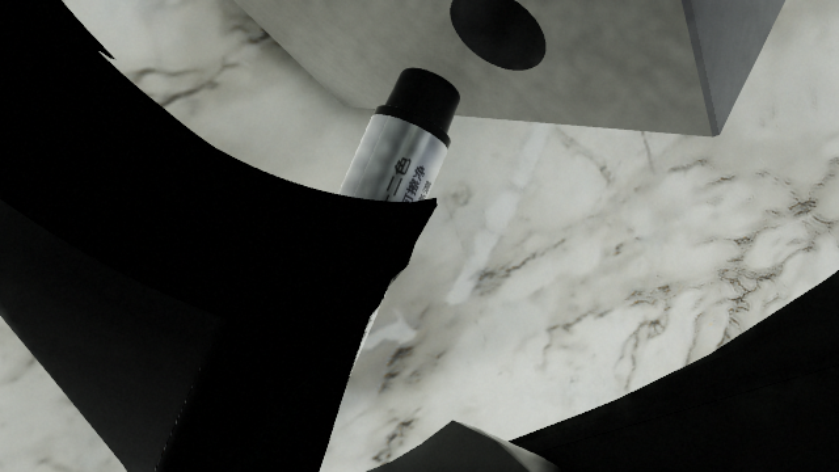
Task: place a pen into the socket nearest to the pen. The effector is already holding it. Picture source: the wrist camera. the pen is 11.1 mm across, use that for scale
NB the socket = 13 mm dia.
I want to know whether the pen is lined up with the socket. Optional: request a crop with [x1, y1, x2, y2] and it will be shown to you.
[240, 0, 600, 360]
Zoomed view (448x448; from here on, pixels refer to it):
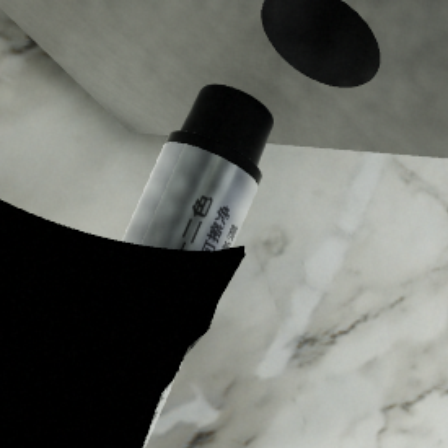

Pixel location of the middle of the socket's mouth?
(318, 40)

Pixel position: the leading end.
(238, 104)

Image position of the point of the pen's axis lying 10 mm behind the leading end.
(202, 187)

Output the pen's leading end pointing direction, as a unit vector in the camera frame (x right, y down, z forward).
[0.39, -0.92, 0.06]

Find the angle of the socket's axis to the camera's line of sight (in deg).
56

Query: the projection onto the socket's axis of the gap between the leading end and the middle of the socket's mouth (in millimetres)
6.3

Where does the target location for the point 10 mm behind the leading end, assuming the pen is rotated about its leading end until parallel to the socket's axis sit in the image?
(191, 179)

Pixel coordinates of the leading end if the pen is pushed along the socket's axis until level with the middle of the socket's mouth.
(266, 59)

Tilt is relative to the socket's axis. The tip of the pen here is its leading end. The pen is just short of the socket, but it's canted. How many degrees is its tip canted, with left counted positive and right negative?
+8°

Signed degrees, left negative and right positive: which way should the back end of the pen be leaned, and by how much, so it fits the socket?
-8°

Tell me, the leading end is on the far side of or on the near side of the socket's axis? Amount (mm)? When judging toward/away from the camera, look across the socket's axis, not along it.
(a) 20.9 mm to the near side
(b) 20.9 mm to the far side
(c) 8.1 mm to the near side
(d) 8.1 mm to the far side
d

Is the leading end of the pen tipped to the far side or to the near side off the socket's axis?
Near side
